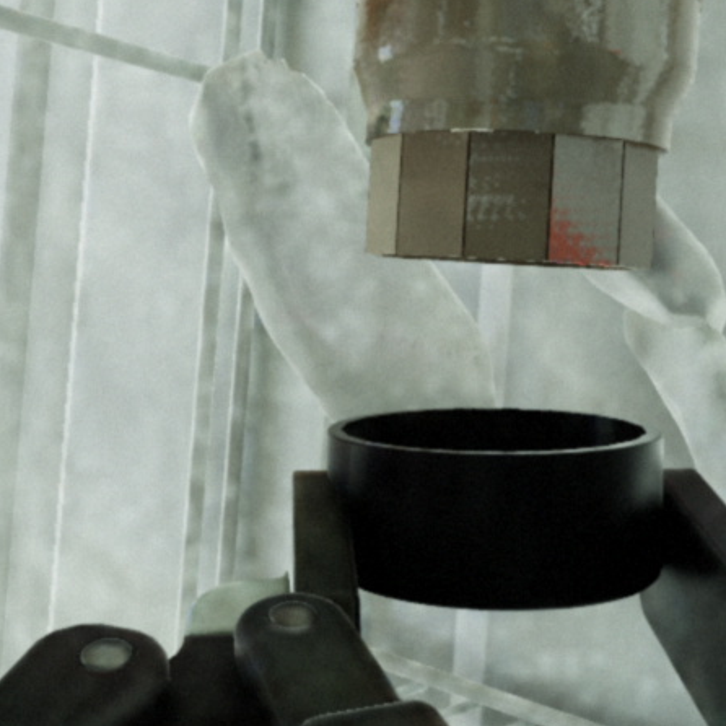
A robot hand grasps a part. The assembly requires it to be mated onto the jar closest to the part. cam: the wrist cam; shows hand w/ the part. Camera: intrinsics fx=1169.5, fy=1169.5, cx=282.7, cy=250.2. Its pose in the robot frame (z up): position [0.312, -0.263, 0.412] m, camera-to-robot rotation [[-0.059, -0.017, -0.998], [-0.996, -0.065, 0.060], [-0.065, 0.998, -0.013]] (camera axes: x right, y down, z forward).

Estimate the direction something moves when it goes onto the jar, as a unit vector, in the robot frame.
[0.00, 0.00, -1.00]
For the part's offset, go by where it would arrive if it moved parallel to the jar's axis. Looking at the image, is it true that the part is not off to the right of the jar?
Yes
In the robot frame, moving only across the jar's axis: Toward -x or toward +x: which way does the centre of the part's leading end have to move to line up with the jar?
-x
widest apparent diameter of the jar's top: 283 px
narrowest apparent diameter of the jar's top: 5 px
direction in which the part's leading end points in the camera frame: [-0.02, -1.00, 0.01]
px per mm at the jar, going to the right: 7.3
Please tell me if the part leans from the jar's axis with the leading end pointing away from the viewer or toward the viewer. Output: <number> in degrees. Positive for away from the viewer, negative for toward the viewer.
-1
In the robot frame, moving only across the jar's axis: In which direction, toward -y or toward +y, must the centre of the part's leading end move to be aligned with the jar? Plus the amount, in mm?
1 mm -y
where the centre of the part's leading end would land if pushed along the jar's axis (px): (500,262)
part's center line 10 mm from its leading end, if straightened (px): (485,501)
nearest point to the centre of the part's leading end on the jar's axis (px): (495,425)
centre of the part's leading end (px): (490,427)
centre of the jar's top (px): (505,263)
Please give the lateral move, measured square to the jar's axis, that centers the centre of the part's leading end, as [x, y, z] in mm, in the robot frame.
[-2.9, -1.0, 0.0]
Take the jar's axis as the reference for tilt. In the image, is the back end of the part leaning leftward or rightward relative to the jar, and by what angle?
Rightward, 5°
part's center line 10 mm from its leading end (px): (491,501)
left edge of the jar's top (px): (365,254)
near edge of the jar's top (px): (506,261)
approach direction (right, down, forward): [0.07, -1.00, 0.01]
